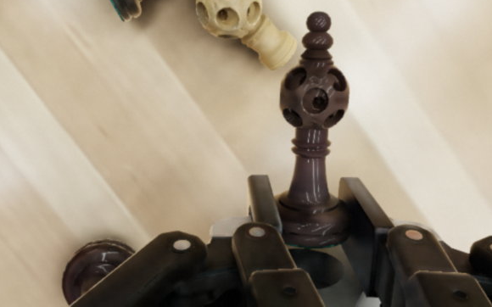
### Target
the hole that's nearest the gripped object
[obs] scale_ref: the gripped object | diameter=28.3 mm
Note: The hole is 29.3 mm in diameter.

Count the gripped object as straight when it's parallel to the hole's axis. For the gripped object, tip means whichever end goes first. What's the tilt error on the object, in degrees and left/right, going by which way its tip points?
3° left
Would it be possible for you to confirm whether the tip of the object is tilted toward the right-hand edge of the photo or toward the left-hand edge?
It is tilted toward the left-hand edge.
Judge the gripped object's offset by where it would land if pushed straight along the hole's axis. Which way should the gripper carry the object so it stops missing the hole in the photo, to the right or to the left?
It should carry it to the left.
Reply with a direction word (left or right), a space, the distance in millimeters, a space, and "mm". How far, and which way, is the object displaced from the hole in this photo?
right 2.9 mm
